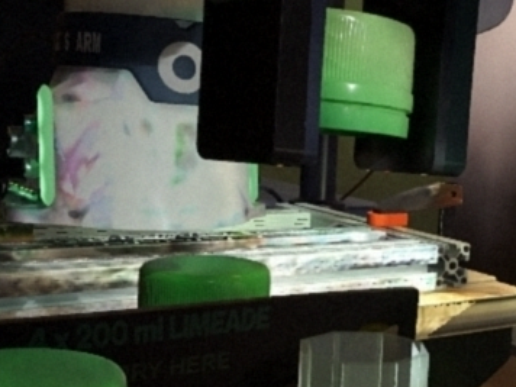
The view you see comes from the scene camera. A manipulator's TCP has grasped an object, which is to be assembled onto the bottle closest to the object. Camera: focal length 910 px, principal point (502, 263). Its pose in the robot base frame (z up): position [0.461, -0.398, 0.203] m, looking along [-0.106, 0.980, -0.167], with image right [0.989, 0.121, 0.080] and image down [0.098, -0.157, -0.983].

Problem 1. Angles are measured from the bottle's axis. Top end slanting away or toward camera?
away

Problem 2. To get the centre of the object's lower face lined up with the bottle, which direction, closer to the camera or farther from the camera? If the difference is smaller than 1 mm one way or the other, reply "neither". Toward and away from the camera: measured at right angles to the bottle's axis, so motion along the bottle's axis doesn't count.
closer

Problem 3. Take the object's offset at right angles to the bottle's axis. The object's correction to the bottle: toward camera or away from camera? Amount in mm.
Toward camera, 11.4 mm.

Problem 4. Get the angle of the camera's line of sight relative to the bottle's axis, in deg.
75°

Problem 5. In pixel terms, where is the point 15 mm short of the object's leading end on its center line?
(335, 38)

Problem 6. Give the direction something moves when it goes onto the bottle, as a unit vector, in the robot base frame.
[0.00, 0.00, -1.00]

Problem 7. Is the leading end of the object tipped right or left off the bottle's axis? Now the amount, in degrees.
left, 1°

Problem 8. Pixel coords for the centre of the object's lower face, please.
(329, 132)

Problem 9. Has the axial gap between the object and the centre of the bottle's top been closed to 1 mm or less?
no

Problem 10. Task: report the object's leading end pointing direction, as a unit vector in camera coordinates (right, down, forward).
[-0.08, 0.99, 0.09]

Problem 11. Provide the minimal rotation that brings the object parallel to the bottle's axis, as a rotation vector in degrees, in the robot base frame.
[5, 0, 0]

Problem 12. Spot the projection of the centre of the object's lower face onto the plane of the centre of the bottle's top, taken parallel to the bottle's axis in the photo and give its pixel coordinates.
(320, 327)

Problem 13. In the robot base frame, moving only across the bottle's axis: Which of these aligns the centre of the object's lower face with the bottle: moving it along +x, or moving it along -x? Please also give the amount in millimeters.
+x, 10.0 mm

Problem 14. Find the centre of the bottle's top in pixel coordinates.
(363, 347)
